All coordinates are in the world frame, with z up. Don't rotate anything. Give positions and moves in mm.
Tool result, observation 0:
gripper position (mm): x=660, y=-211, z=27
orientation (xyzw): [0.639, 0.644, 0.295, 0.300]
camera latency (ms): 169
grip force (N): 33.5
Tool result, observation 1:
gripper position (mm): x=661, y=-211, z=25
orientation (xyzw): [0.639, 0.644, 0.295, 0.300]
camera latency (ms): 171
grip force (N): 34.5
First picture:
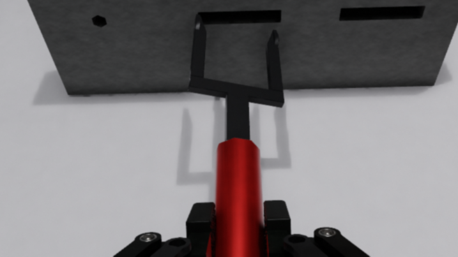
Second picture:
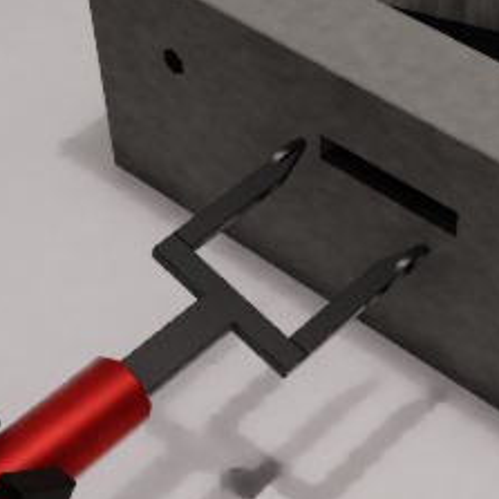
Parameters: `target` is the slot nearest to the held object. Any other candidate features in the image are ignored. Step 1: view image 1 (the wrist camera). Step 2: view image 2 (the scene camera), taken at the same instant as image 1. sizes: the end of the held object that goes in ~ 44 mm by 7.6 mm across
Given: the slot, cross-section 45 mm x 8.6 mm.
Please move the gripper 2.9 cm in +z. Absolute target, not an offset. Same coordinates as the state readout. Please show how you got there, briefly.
Now at x=661, y=-211, z=25
Move by x=0, y=0, z=29
x: 661 + 0 = 661
y: -211 + 0 = -211
z: 25 + 29 = 54
Answer: x=661, y=-211, z=54
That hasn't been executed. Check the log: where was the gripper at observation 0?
x=660, y=-211, z=27
